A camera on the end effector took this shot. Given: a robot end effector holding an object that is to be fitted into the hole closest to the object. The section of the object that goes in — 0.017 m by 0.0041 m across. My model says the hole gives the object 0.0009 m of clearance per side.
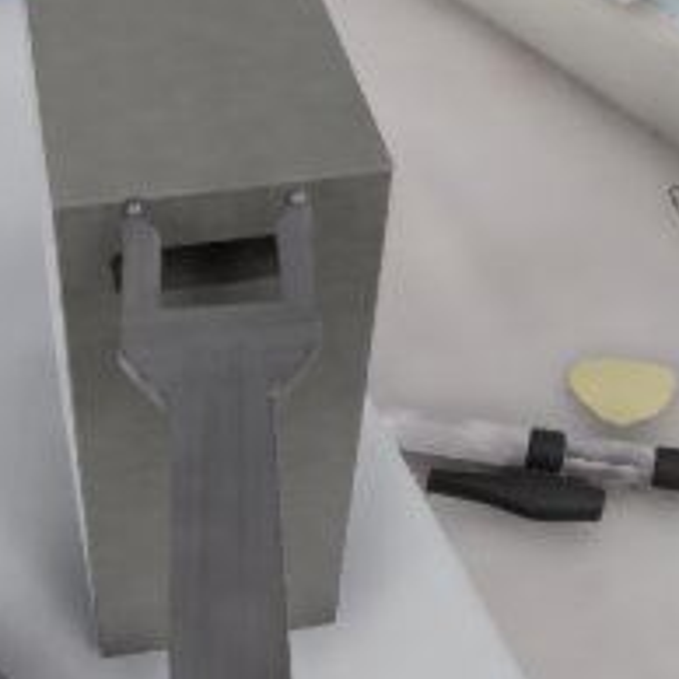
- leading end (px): (216, 197)
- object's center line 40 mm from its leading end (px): (227, 581)
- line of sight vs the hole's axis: 46°
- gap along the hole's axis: 2.4 mm
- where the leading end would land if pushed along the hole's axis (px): (211, 180)
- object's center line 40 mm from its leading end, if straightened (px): (320, 572)
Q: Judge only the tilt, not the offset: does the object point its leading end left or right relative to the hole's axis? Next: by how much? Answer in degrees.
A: right, 9°
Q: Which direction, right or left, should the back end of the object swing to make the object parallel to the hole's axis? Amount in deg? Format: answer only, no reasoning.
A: right, 9°
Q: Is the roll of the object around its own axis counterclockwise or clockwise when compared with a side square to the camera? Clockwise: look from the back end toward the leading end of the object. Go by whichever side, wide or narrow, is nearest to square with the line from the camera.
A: counterclockwise
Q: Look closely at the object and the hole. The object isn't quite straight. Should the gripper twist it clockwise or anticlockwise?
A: clockwise
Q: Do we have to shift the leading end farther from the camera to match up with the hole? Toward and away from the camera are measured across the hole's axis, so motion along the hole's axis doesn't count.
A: yes
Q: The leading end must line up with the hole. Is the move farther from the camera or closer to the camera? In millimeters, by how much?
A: farther, 10.4 mm
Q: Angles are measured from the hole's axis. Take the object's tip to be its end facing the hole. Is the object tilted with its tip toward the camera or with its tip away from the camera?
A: It's tilted 2° with its tip away from the camera.
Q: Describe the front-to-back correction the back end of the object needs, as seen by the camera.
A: Leaning away from the camera
